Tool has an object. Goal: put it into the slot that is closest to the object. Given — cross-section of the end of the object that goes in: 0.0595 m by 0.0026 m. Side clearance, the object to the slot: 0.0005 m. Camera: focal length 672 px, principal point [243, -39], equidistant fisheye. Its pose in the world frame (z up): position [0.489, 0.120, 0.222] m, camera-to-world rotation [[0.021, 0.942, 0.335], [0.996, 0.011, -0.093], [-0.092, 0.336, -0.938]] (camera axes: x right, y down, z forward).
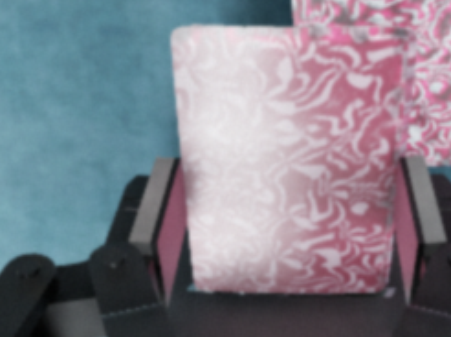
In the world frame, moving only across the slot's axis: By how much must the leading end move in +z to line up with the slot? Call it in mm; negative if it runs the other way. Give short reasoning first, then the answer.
Move right ≈ 0.0 mm, along [0.00, 1.00, -0.01]
Move away from the camera ≈ 3.5 mm, along [0.00, -0.01, -1.00]
z: 0.0 × -0.01 + 3.5 × -1.0 = -3.5 mm
So: -3.5
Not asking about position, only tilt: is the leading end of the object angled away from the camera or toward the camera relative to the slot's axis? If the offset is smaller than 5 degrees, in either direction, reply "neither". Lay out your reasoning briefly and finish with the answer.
If it were straight, the object would be seen about 42° from end-on
It's seen about 44° from end-on
Its rear end leans 44 - 42 = 2° away from the camera, so its leading end points toward the camera
So: neither
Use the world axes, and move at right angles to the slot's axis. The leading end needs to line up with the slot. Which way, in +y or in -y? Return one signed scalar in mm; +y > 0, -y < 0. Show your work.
Move right ≈ 0.0 mm, along [0.00, 1.00, -0.01]
Move away from the camera ≈ 3.5 mm, along [0.00, -0.01, -1.00]
y: 0.0 × 1.0 + 3.5 × -0.01 = 0.0 mm
So: 0.0
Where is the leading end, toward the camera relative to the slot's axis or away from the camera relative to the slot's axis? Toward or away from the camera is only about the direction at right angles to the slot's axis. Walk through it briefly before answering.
Leading end at [291, 293], slot at [291, 291]
Gap along the axis ≈ 3.3 mm
Pushed straight in, it lands at [291, 300]
Its miss has a component of 8.1 px toward the camera
Scale that way ≈ 2.3 px/mm
Offset = 8.1 / 2.3 = 3.5 mm
So: toward
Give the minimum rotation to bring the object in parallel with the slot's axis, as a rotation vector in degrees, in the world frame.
[0, 2, 0]
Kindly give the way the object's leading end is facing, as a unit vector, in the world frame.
[1.00, 0.00, 0.03]
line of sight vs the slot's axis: 42 degrees
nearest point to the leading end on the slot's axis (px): [291, 284]
